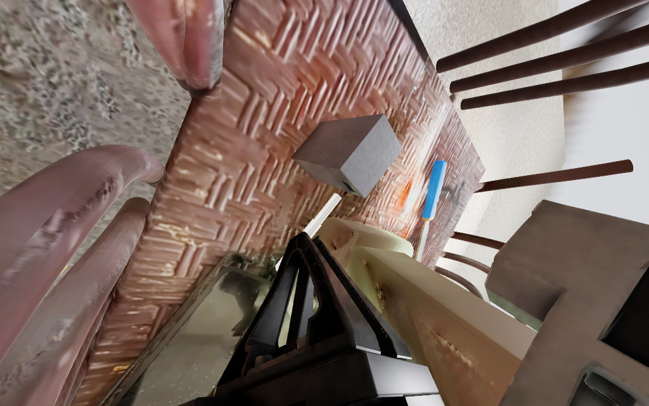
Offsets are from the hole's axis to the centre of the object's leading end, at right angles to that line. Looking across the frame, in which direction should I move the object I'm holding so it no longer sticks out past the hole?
To the right.
